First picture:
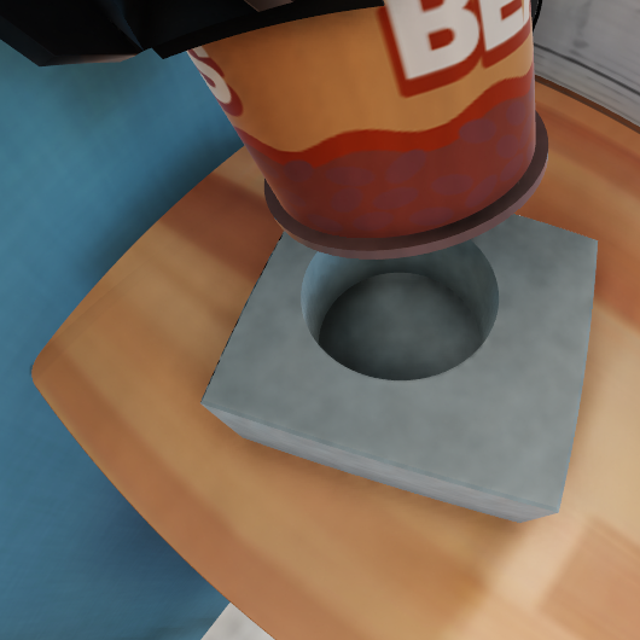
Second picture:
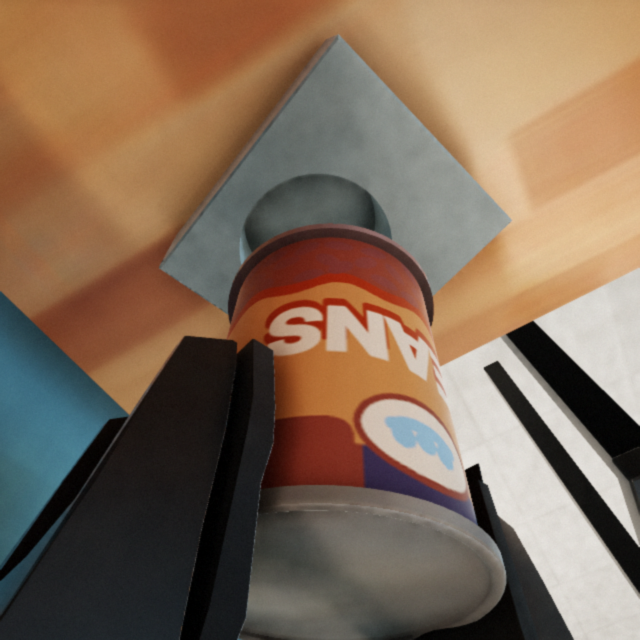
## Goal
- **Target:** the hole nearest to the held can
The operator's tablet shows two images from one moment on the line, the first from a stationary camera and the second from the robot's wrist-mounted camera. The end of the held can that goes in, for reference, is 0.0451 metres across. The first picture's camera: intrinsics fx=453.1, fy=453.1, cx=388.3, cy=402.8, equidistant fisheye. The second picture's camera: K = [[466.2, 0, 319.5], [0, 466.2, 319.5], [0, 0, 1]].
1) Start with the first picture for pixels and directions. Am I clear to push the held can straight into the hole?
Not yet. Swing the held can's tail end 12° right, pivoting on its leading end. Then guide it straight in.
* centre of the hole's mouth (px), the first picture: (400,287)
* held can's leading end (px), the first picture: (401,149)
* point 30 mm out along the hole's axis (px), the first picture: (400,195)
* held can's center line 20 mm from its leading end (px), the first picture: (369,40)
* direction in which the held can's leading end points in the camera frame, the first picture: [0.23, 0.34, 0.91]
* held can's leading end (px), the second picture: (330,314)
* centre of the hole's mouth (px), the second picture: (316,252)
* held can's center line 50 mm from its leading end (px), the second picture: (326,535)
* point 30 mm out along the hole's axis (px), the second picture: (327,295)
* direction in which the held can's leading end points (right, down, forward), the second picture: [0.03, -0.63, 0.77]
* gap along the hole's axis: 40.2 mm
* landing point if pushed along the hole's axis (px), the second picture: (315,251)
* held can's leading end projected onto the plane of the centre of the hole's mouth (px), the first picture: (400,286)

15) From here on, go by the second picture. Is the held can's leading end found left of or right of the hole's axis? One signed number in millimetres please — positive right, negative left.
-0.3
